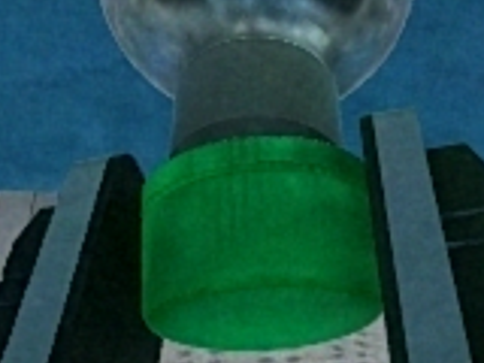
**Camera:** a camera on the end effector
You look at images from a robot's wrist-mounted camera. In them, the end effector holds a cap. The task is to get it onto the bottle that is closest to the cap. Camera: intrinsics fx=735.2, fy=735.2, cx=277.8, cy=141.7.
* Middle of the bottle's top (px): (256, 175)
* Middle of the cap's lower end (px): (259, 191)
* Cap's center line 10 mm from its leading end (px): (263, 263)
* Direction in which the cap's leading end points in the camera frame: [-0.06, -0.87, 0.49]
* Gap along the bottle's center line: 6.9 mm
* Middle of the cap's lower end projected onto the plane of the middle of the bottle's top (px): (259, 151)

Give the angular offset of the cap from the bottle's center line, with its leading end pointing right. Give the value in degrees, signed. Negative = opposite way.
-3

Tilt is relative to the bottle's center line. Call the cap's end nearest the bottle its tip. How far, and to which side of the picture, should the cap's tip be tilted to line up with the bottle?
3° to the right

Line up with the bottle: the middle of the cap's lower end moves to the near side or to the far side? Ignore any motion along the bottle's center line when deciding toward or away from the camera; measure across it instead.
Far side

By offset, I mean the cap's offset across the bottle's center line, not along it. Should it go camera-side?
No.

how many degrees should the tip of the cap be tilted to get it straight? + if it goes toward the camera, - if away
-10°
